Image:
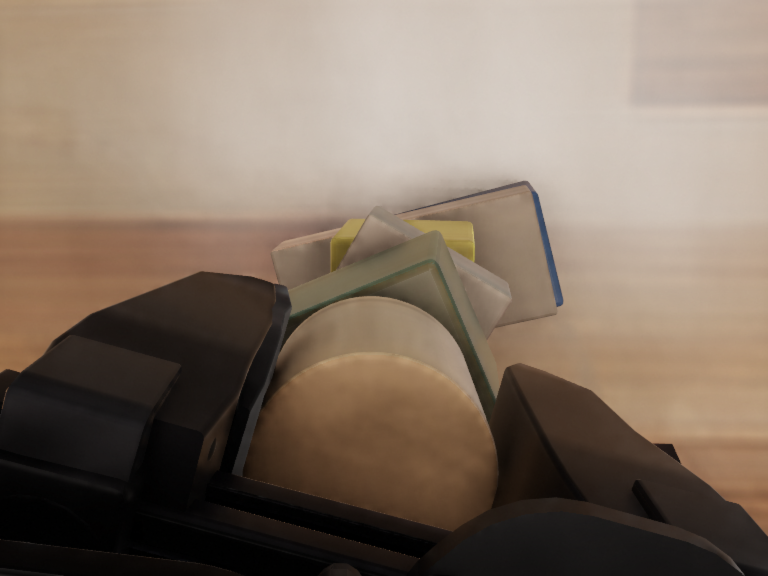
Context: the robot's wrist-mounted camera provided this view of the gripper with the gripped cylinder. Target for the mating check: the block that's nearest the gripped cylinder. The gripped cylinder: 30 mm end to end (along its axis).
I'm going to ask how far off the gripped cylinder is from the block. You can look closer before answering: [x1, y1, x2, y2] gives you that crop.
[150, 160, 550, 560]
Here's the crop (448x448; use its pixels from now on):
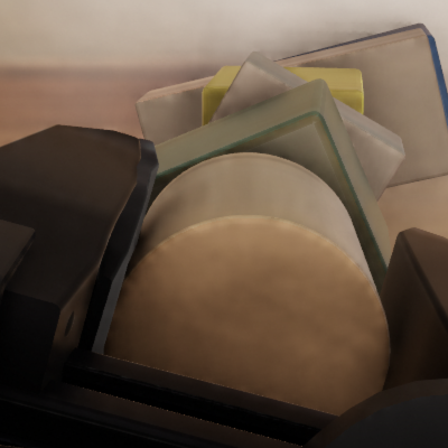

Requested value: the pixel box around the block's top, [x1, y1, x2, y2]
[101, 109, 401, 382]

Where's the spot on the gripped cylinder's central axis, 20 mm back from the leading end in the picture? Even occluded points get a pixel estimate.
[247, 317]

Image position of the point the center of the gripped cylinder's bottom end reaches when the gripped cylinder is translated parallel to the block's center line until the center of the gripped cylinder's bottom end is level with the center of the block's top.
[249, 252]

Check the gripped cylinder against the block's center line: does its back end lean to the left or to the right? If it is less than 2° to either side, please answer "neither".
right

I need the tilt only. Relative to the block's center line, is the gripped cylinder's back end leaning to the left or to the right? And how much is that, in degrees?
right, 5°

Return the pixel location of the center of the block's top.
[251, 250]

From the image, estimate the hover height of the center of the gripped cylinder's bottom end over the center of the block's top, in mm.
3 mm

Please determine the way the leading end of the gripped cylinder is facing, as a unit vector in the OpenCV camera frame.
[-0.01, -0.19, 0.98]

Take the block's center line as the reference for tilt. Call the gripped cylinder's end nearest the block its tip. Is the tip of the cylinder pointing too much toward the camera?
No

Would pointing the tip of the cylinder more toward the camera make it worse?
No

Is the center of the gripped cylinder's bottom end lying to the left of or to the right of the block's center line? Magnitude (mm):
0 mm

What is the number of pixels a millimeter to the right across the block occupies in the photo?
7.8

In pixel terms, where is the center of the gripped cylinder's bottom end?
[247, 260]

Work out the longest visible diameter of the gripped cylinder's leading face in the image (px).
222 px

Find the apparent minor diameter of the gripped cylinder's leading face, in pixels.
211 px

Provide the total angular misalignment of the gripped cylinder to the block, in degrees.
5°
